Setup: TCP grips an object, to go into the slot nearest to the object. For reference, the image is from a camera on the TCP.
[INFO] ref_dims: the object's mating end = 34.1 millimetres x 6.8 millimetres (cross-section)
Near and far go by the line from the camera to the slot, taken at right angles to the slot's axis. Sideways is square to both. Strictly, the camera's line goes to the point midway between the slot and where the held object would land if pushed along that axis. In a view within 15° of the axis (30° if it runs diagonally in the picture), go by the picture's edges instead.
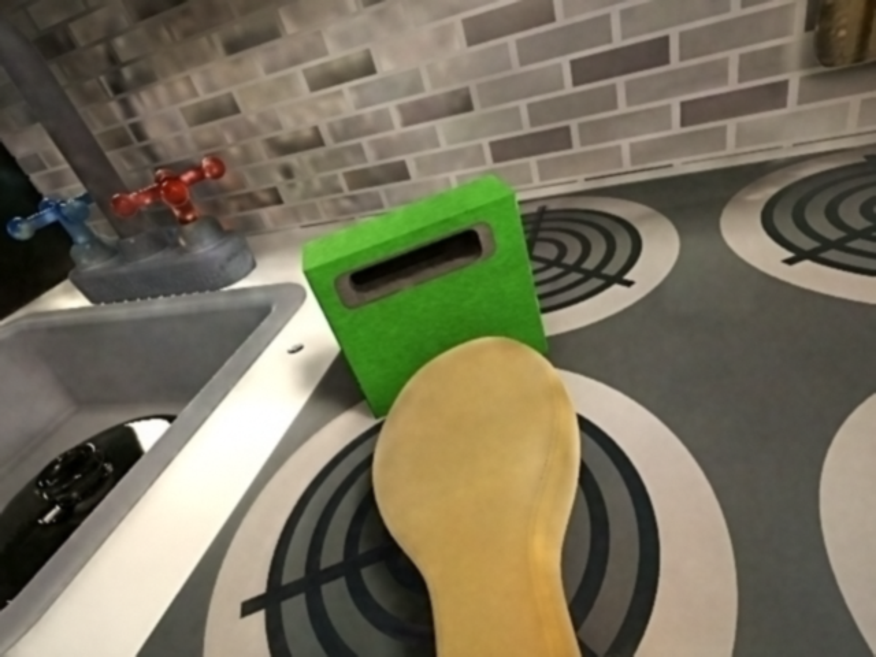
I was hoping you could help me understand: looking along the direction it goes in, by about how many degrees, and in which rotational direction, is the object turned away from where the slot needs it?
13° counterclockwise
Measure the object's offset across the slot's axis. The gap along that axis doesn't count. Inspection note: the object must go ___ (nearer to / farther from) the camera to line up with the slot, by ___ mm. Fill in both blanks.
Nearer to, 17.9 mm
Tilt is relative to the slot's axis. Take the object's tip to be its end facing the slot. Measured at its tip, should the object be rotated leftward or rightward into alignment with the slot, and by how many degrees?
Leftward, 10°
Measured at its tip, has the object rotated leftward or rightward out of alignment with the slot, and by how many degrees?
Rightward, 10°
